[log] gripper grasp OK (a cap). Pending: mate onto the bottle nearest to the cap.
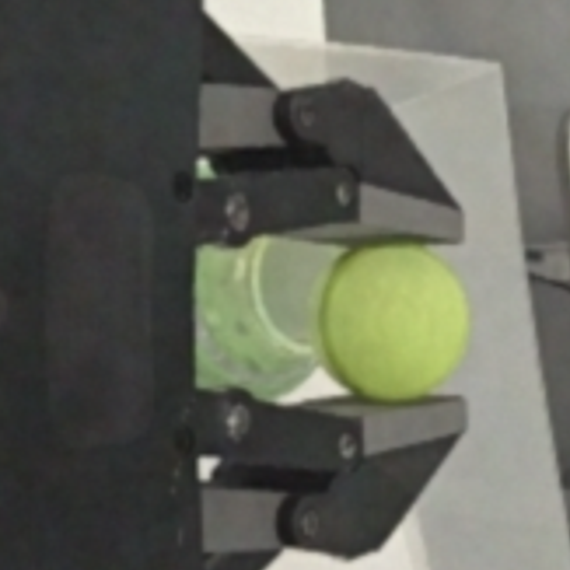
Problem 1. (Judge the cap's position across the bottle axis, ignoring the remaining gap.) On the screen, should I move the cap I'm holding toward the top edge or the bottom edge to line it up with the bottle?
top

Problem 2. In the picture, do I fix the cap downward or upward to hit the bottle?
Fix it upward in the picture.

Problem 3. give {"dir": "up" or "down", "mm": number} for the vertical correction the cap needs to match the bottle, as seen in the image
{"dir": "up", "mm": 8.7}

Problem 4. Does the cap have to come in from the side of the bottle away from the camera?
Yes

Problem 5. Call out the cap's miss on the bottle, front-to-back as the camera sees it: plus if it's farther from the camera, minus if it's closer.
+2.8 mm

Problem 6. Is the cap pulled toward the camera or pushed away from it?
pushed

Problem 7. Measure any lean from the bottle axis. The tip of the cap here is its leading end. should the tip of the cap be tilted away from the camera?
no

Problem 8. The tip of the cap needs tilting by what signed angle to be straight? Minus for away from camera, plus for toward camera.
+23.5°
